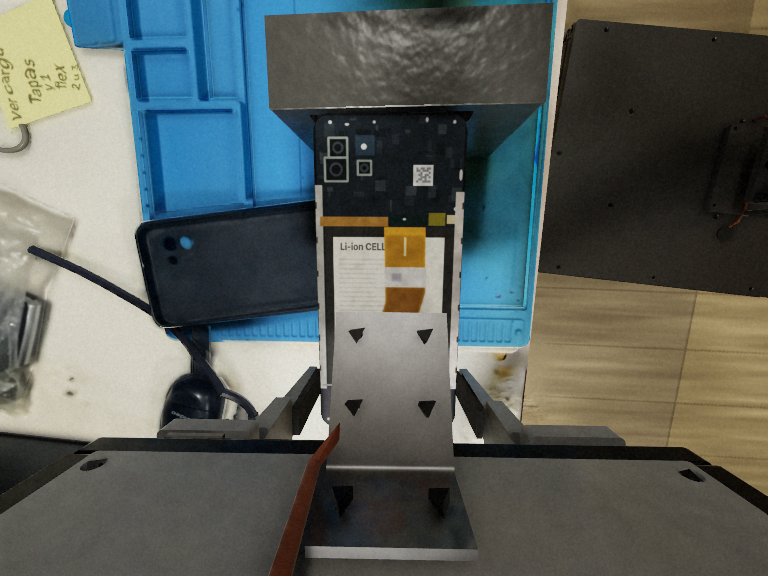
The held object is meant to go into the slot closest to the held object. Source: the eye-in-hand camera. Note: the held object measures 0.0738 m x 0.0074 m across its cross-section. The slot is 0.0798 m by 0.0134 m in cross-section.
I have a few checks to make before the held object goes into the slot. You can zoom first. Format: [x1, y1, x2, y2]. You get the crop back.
[170, 0, 550, 380]
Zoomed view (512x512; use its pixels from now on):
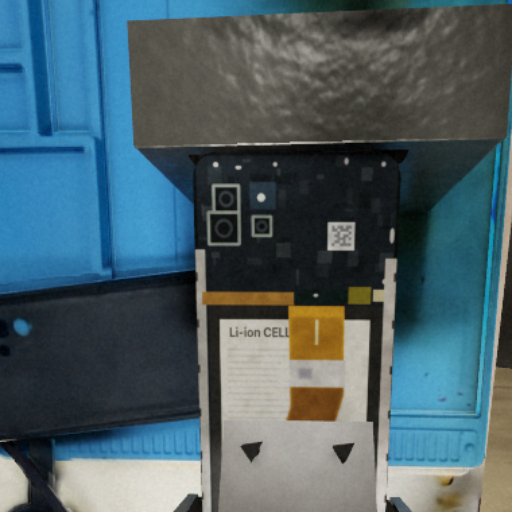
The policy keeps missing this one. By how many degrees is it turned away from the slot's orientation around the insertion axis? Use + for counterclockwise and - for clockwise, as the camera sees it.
-2°
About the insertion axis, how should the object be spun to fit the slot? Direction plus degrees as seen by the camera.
CCW 2°
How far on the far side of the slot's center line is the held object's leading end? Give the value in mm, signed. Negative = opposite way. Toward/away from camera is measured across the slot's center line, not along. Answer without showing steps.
-6.6
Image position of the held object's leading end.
(296,155)
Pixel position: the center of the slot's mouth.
(297,159)
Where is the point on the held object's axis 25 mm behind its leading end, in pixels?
(296,228)
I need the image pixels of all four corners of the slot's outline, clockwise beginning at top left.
(187,154), (409,149), (401,163), (197,168)
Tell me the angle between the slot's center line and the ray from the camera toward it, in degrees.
70
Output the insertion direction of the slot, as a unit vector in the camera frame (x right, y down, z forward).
[0.00, -0.99, -0.16]
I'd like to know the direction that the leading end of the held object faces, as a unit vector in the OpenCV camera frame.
[0.01, -0.99, -0.15]
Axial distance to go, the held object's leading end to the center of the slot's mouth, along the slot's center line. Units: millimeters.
1.0 mm
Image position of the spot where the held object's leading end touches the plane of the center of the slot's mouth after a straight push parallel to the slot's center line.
(296,152)
